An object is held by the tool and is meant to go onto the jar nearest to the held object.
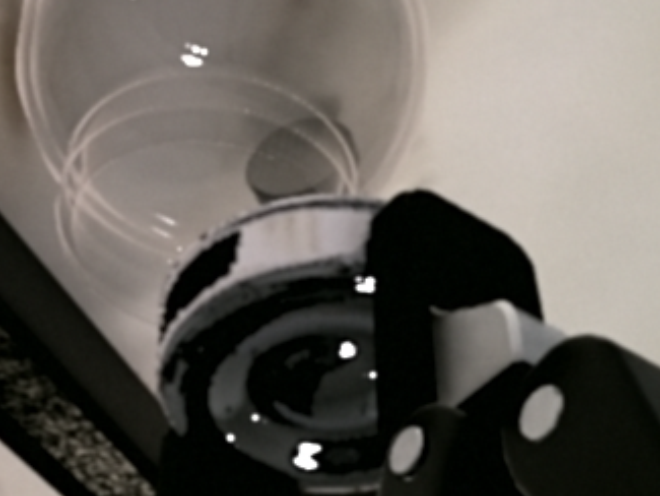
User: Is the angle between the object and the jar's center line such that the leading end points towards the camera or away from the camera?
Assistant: Away

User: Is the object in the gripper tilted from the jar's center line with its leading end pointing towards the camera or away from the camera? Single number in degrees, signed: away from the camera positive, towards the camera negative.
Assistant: 3

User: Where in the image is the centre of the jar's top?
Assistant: x=206, y=245

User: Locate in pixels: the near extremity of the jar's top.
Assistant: x=205, y=131

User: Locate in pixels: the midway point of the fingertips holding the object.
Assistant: x=332, y=326

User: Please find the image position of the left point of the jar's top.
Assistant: x=55, y=236

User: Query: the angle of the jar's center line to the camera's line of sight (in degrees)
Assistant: 47 degrees

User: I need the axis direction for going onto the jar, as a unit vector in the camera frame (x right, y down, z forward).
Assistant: [0.01, -0.74, 0.68]

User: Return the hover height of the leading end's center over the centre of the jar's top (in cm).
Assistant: 1.46 cm

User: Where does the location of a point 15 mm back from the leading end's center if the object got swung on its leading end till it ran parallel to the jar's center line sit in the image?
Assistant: x=332, y=404

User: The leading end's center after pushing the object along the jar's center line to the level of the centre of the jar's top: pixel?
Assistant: x=332, y=252
